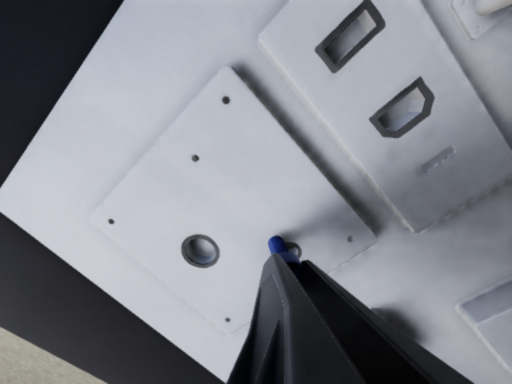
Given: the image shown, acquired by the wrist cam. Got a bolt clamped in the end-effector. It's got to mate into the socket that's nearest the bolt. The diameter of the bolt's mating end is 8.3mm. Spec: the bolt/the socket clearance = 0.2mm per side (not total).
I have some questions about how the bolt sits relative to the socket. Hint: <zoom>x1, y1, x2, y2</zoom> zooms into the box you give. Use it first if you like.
<zoom>240, 190, 340, 290</zoom>
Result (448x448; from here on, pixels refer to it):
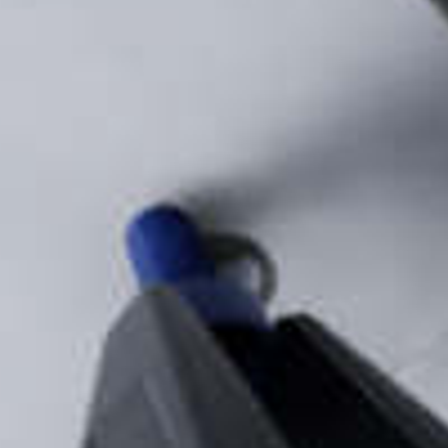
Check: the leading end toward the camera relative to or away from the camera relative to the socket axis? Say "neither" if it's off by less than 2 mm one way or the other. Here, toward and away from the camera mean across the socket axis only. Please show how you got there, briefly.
Leading end at (159, 234), socket at (223, 280)
Gap along the axis ≈ 1.7 mm
Pushed straight in, it lands at (159, 226)
Its miss has a component of 55.7 px toward the camera
Scale that way ≈ 7.24 px/mm
Offset = 55.7 / 7.24 = 7.7 mm
So: toward
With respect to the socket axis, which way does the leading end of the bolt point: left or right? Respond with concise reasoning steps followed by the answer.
Leading end at (159, 234)
10 mm back along its center line: (178, 279)
If it were straight, that would be at (159, 285)
The difference has a component of 19.0 px right
At about 9.39 px/mm, that's 19.0 / 9.39 = 2.0 mm
Its tail end leans asin(2.0 / 10) = 12° that way, so its leading end points left
So: left
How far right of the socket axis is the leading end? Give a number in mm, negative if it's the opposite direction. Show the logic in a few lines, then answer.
Leading end at (159, 234), socket at (223, 280)
Gap along the axis ≈ 1.7 mm
Pushed straight in, it lands at (159, 226)
Its miss has a component of 60.6 px left
Scale that way ≈ 8.49 px/mm
Offset = 60.6 / 8.49 = 7.1 mm
So: -7.1
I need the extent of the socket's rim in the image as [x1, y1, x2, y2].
[186, 248, 260, 310]
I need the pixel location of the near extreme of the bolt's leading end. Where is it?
(157, 201)
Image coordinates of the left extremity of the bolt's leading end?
(124, 238)
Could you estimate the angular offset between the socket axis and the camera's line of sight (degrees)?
35°
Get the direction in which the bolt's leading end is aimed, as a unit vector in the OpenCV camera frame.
[-0.12, -0.27, 0.96]
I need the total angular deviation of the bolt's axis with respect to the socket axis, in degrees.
12°
